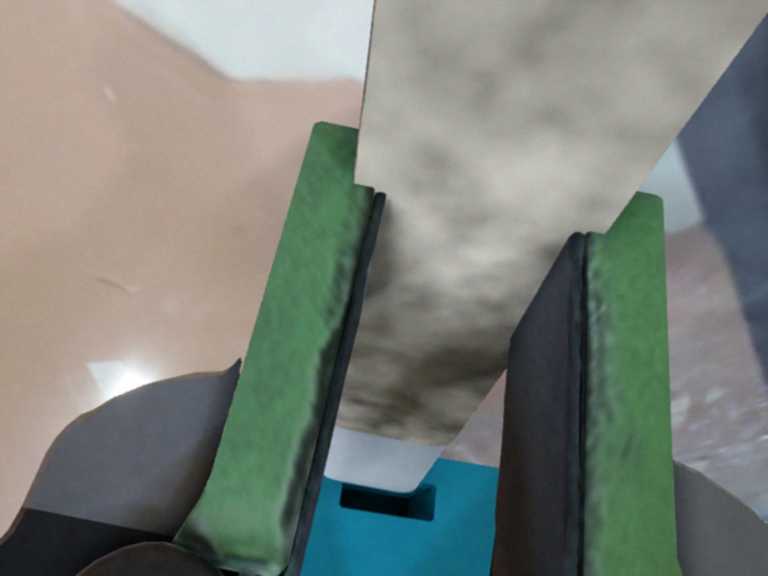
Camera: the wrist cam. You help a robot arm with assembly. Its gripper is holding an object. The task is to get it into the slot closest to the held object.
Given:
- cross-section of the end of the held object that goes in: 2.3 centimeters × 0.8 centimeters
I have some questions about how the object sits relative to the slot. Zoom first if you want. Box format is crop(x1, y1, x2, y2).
crop(270, 320, 520, 570)
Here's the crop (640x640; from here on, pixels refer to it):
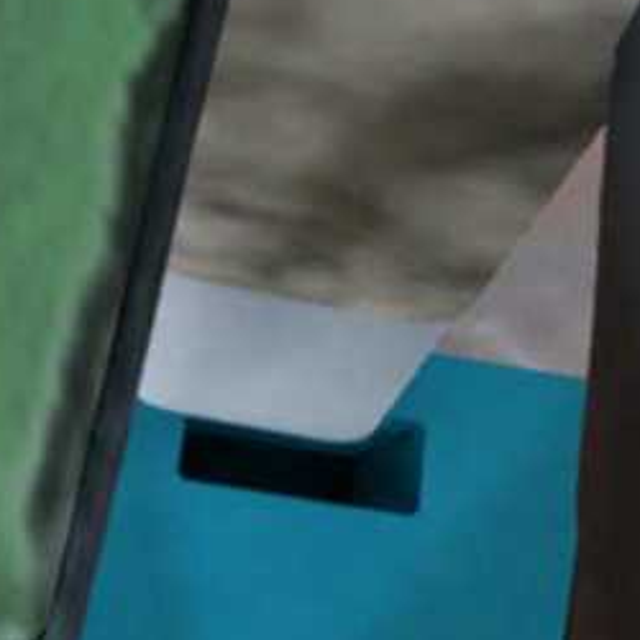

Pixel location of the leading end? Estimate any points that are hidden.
(252, 384)

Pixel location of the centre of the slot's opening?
(304, 449)

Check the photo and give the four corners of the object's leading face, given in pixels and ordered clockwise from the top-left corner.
(158, 324), (360, 363), (348, 446), (141, 406)

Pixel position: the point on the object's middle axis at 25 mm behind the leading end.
(282, 307)

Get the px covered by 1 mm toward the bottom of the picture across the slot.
10.7

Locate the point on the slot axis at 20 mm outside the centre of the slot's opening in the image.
(345, 424)

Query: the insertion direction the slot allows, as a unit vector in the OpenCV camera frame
[-0.17, 0.42, 0.89]

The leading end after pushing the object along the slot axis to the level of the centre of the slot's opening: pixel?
(247, 390)

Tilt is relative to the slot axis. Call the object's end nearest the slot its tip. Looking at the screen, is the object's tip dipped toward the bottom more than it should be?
Yes

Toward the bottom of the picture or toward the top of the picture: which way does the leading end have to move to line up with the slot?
down

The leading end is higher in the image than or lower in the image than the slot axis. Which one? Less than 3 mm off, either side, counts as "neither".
higher

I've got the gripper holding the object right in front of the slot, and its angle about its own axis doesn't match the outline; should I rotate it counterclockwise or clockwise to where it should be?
Rotate it 2.3° counterclockwise.

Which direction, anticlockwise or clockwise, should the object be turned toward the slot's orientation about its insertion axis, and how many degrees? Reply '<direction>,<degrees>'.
anticlockwise,2.3

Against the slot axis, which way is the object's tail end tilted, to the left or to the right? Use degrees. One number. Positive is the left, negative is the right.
2.8

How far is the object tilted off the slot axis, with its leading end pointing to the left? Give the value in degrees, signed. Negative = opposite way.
-2.8

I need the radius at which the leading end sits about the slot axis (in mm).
8
